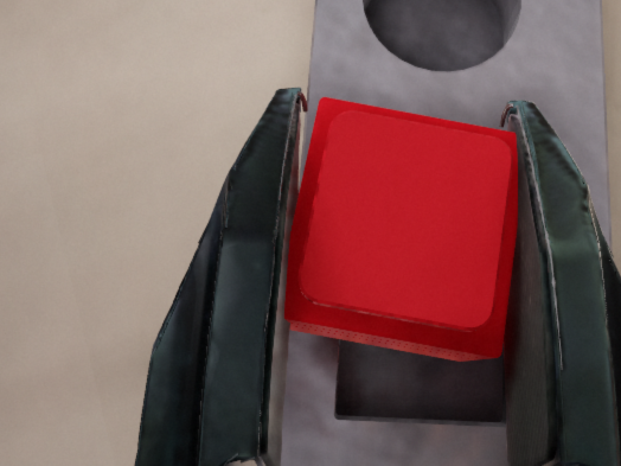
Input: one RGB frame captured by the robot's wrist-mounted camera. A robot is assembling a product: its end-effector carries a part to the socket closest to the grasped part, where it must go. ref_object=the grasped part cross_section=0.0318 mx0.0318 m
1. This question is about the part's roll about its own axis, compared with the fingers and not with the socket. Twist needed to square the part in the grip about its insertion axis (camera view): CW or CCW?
CCW

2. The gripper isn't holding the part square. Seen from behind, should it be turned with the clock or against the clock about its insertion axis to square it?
It should be turned against the clock.

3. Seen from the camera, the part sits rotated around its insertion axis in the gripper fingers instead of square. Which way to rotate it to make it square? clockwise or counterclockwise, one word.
counterclockwise

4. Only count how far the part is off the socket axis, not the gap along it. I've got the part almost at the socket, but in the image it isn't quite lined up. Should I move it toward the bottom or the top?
bottom

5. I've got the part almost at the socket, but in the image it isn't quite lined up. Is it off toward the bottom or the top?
top

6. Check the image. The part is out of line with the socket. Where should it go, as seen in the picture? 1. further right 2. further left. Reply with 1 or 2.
1

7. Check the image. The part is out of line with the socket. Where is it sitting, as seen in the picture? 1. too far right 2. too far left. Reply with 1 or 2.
2

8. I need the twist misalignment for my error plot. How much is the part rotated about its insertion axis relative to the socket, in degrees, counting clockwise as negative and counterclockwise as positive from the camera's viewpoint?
-7°

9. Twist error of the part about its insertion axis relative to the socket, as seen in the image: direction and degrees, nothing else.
clockwise 7°
